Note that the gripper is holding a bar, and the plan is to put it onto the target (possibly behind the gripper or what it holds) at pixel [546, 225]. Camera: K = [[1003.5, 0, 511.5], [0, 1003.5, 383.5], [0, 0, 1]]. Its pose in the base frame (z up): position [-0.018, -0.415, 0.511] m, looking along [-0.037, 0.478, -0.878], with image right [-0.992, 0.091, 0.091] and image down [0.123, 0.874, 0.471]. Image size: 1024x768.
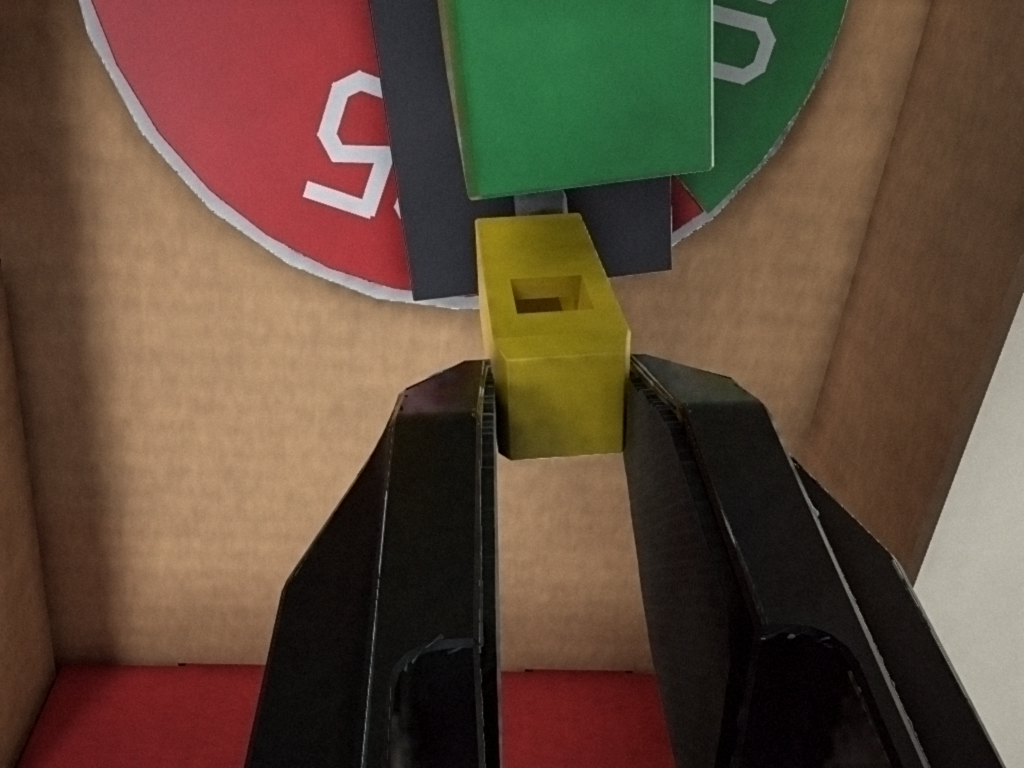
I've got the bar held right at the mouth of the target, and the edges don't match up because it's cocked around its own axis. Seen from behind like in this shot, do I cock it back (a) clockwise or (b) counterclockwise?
b
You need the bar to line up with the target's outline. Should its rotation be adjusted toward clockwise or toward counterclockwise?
It should be adjusted toward counterclockwise.
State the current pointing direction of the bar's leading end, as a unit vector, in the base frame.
[-0.01, -0.01, -1.00]
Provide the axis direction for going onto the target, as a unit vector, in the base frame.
[0.00, 0.00, -1.00]
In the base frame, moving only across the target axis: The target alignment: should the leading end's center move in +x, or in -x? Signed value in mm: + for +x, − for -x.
-3.0
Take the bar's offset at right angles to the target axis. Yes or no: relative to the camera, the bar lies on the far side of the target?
Yes
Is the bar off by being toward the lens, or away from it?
Away from the lens, 3.6 mm.
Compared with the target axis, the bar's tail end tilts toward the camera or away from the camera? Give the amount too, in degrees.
Away, 1°
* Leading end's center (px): [528, 264]
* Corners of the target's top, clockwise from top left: [523, 207], [566, 202], [568, 243], [526, 248]
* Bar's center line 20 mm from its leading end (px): [545, 328]
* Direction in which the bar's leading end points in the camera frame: [-0.08, -0.48, 0.87]
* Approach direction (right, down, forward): [-0.09, -0.47, 0.88]
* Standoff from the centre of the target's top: 2.2 mm
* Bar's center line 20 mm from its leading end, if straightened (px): [546, 326]
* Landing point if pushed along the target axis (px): [527, 258]
